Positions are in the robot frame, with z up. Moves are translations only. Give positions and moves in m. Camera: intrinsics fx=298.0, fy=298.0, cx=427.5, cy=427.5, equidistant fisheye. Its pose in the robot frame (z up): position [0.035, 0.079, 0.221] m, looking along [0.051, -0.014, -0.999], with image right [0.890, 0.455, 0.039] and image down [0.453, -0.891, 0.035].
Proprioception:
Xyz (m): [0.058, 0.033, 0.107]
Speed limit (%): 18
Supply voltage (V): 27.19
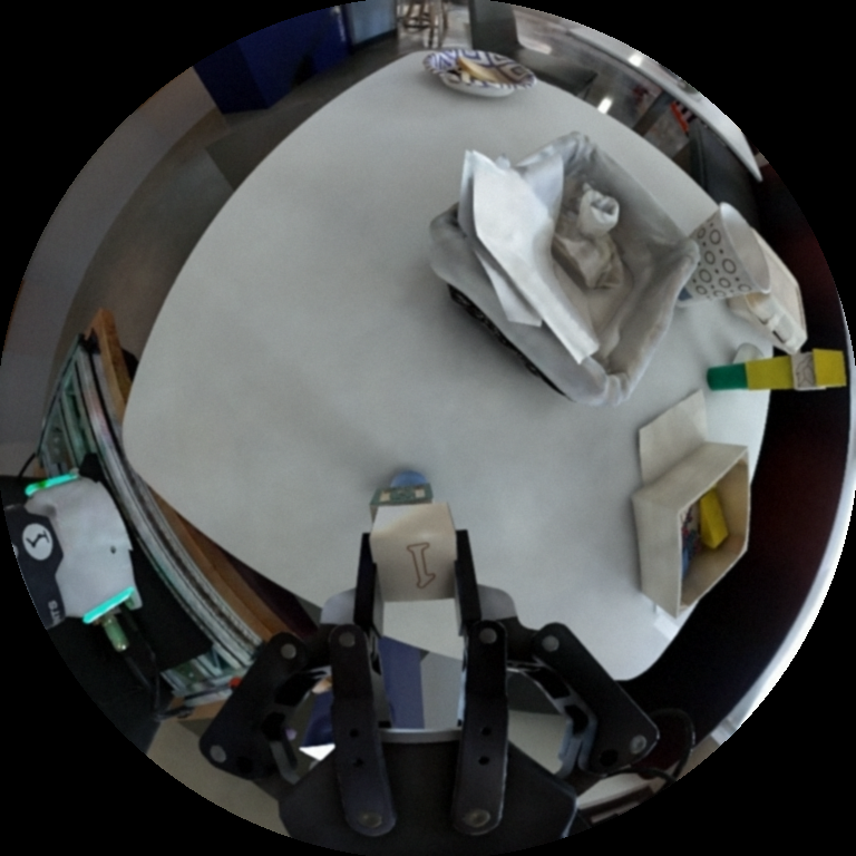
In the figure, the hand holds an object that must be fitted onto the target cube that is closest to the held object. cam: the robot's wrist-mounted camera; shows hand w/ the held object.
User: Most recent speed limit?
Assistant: 18%
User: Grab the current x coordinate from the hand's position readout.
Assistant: 0.058 m
